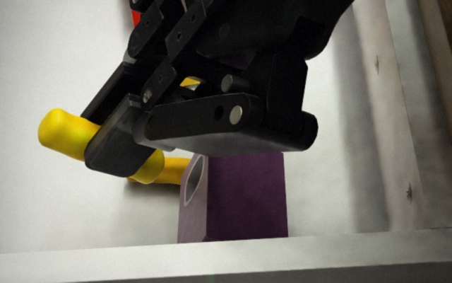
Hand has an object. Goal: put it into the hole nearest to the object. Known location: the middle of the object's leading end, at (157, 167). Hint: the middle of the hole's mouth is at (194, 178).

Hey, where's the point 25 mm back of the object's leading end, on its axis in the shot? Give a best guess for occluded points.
(105, 148)
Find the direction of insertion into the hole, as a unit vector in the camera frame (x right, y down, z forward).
[0.91, 0.32, 0.26]
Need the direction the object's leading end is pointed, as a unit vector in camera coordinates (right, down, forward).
[0.76, 0.32, 0.57]
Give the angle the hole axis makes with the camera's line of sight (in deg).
76
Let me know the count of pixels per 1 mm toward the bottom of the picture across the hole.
2.5
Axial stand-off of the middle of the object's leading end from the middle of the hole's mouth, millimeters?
14.7 mm
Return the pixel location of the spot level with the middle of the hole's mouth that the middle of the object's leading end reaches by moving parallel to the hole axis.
(191, 179)
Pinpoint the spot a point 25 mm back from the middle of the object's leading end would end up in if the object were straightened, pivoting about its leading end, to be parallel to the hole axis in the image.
(98, 147)
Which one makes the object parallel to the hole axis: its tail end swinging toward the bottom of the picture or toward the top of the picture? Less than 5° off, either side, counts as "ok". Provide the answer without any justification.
ok
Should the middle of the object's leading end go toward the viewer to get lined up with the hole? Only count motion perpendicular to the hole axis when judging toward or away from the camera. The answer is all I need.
yes
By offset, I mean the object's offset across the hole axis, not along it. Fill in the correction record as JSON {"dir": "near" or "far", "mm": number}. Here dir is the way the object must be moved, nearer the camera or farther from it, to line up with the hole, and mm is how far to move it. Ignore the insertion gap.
{"dir": "near", "mm": 3.9}
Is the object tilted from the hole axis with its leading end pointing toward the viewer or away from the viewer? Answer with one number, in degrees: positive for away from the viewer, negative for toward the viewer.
20
